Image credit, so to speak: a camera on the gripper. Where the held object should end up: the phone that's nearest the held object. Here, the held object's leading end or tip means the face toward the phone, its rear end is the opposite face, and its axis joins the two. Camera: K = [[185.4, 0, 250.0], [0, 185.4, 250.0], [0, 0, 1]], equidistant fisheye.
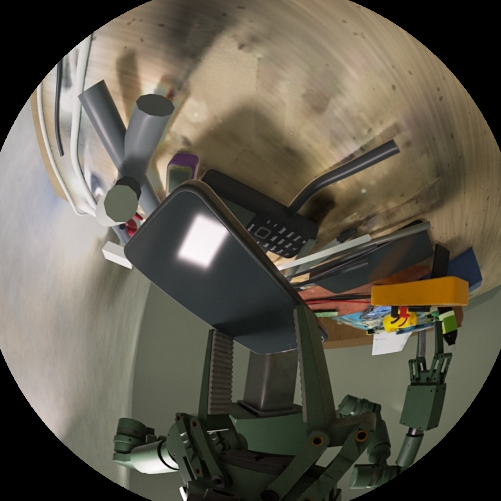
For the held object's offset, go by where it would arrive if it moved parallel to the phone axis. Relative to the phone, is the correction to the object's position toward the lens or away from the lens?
Toward the lens
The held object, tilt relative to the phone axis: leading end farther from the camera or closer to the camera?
farther
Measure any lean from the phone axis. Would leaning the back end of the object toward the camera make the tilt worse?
Yes
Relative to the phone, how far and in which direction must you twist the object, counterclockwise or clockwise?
Twist it 22.2° counterclockwise.
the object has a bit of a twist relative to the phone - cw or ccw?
cw
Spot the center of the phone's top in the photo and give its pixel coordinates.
[250, 227]
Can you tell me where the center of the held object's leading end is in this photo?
[241, 299]
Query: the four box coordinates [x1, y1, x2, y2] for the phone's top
[187, 182, 314, 258]
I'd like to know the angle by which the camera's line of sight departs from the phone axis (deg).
50.8°
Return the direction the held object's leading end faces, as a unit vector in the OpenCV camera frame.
[0.11, -0.62, 0.78]
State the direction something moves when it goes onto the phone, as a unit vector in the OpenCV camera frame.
[0.13, -0.84, 0.53]
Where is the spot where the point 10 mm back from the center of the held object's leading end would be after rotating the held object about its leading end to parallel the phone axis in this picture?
[239, 313]
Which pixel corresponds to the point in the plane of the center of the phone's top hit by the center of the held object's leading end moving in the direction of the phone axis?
[253, 230]
